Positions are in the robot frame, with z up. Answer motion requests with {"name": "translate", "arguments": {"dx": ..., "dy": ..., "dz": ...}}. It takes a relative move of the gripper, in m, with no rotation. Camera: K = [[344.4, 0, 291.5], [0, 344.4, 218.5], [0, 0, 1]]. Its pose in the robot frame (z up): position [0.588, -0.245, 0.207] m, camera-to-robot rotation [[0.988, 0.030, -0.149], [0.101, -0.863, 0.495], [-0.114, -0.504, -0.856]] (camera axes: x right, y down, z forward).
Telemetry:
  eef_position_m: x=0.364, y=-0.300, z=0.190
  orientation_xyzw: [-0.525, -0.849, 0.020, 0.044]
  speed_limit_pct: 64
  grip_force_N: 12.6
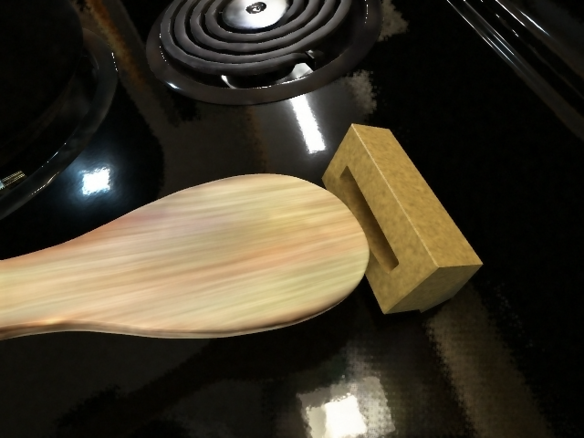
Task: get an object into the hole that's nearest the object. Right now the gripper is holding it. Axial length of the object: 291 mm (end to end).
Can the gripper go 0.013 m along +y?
{"name": "translate", "arguments": {"dx": 0.000, "dy": 0.013, "dz": 0.000}}

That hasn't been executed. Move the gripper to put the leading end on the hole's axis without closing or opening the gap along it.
{"name": "translate", "arguments": {"dx": -0.003, "dy": 0.004, "dz": -0.002}}
